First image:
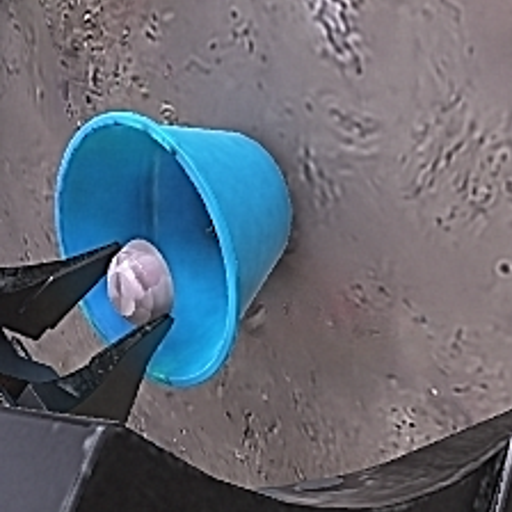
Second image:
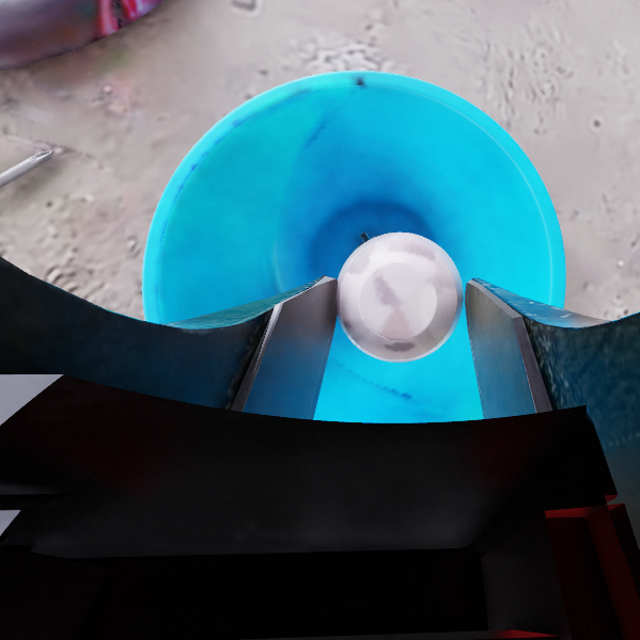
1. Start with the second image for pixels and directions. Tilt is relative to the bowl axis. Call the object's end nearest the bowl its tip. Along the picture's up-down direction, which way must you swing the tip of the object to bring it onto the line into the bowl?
Upward
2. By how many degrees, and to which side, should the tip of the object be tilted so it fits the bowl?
4° to the left
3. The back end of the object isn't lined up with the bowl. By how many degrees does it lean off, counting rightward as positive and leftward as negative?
-4°
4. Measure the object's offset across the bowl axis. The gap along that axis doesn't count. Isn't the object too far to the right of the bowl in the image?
Yes
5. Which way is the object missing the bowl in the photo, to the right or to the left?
It's missing it to the right.
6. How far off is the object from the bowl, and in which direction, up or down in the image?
9.8 mm down
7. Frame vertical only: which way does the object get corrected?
Toward the top
